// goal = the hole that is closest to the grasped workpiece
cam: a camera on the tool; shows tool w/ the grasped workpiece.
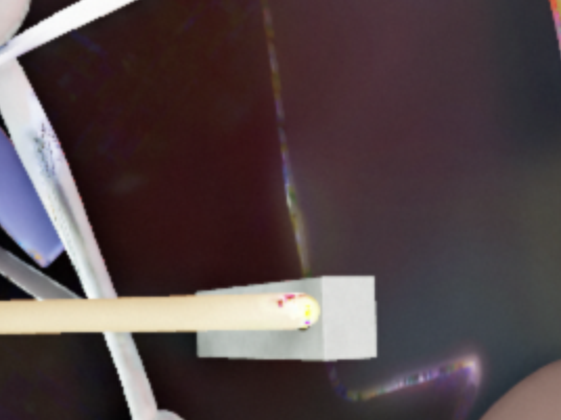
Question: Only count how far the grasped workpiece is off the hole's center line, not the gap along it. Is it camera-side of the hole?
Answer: Yes.
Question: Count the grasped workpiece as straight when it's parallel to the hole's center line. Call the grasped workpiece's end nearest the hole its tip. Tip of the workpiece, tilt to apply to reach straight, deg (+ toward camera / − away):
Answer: -3°
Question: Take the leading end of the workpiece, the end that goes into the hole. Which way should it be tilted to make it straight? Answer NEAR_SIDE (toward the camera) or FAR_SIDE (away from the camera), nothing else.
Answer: FAR_SIDE
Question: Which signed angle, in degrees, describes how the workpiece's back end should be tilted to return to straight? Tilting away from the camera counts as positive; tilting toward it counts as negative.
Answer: -3°
